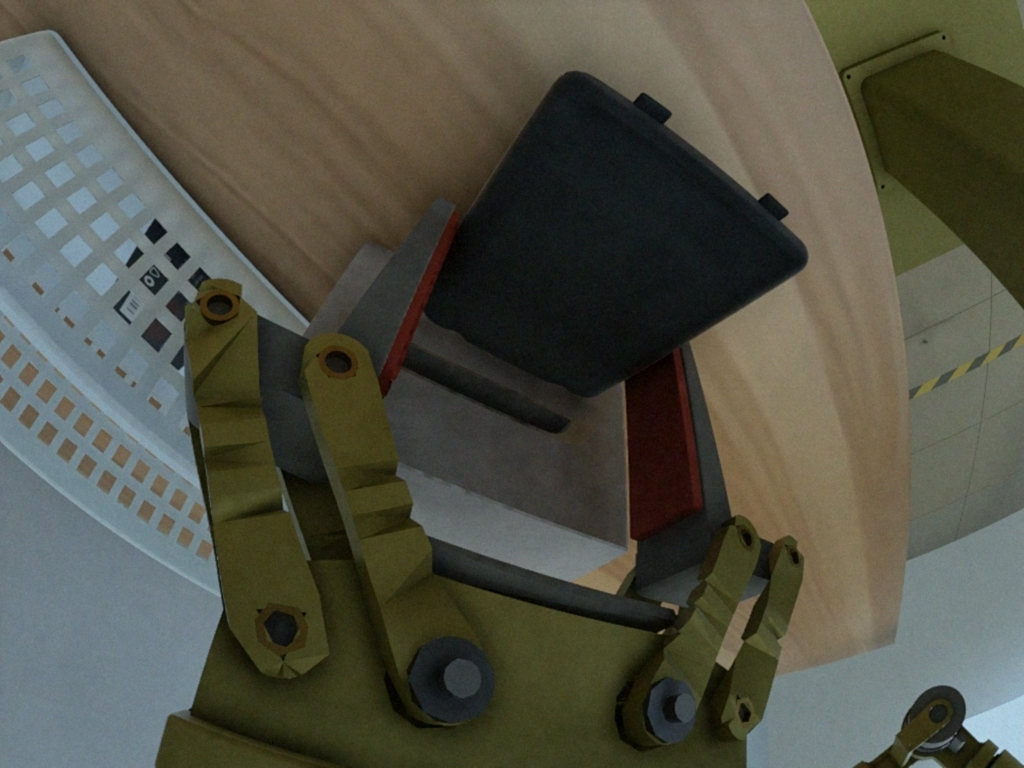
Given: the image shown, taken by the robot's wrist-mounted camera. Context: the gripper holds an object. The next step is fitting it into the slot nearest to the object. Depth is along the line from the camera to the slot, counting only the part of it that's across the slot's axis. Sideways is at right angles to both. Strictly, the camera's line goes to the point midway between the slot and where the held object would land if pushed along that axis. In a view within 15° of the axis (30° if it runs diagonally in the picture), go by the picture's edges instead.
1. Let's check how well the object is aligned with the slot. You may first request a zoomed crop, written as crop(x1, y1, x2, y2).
crop(250, 0, 870, 620)
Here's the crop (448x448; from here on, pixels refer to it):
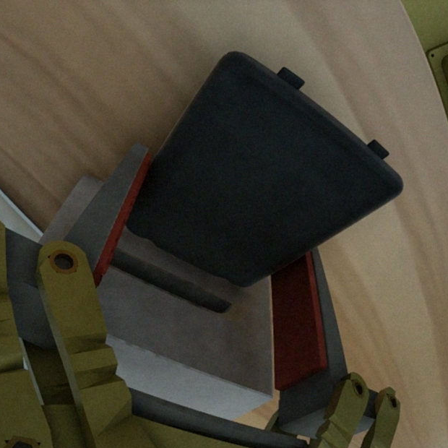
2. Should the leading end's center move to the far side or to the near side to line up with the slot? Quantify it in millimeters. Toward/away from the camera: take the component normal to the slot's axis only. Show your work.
Leading end at [186, 257], slot at [159, 278]
Gap along the axis ≈ 2.0 mm
Pushed straight in, it lands at [183, 260]
Its miss has a component of 29.2 px to the far side
Scale that way ≈ 1.63 px/mm
Offset = 29.2 / 1.63 = 17.9 mm
Final answer: Near side, 17.9 mm
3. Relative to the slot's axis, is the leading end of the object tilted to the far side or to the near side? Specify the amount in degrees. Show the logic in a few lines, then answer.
If it were straight, the object would be seen about 51° from end-on
It's seen about 37° from end-on
Its tail end leans 51 - 37 = 14° to the near side, so its leading end points to the far side
Final answer: Far side, 14 degrees
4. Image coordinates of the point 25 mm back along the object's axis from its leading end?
[215, 230]
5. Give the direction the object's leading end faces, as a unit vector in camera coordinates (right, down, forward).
[-0.45, 0.36, 0.82]
